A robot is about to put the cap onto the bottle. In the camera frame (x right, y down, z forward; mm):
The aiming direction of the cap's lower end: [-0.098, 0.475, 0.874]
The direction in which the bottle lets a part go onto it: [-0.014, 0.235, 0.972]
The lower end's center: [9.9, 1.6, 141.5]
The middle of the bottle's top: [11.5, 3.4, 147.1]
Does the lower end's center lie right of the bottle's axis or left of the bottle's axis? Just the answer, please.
Left
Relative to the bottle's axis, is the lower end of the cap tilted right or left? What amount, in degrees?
Left, 5°
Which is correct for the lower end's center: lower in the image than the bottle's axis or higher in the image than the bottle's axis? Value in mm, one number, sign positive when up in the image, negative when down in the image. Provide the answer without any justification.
0
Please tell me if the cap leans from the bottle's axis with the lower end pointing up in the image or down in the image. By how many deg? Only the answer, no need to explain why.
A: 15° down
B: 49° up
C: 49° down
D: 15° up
A
